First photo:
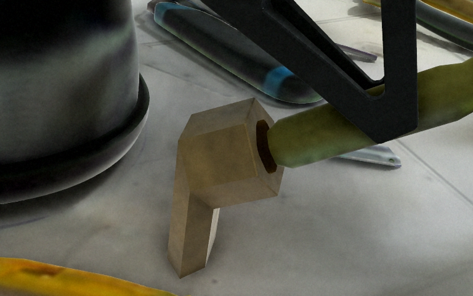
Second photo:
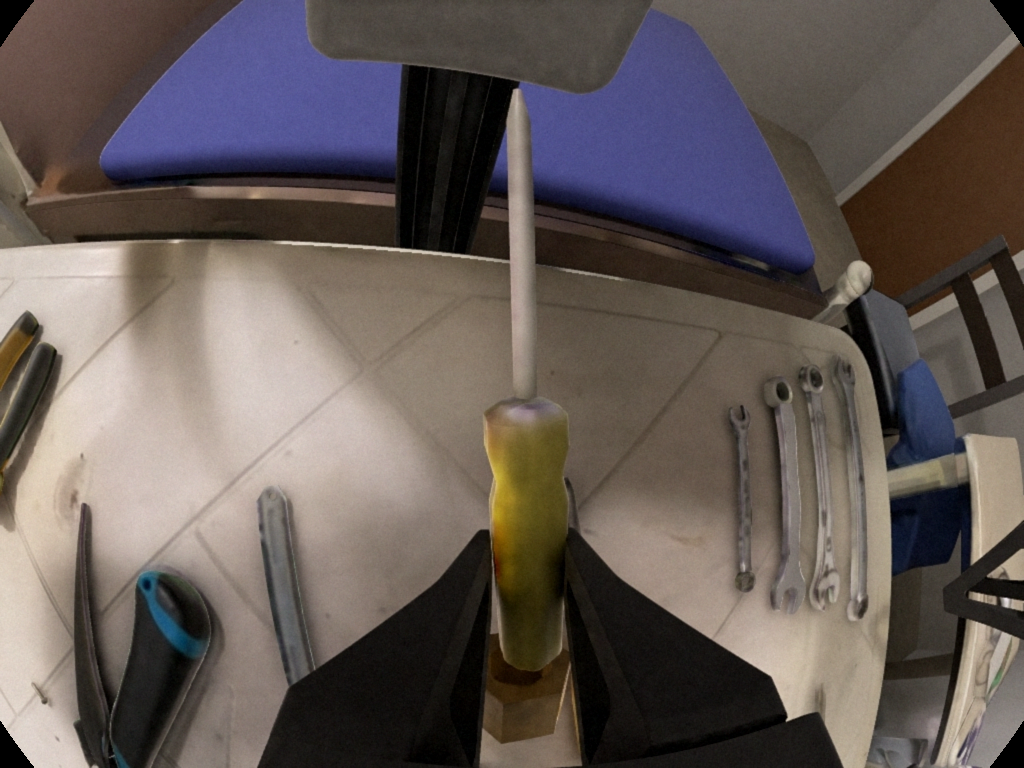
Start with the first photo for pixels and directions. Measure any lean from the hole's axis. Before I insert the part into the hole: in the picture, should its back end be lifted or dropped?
Dropped

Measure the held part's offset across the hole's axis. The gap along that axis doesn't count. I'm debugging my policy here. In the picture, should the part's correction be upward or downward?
Upward

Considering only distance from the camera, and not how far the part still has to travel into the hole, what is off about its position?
It is too close to the camera

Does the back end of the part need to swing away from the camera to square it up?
No
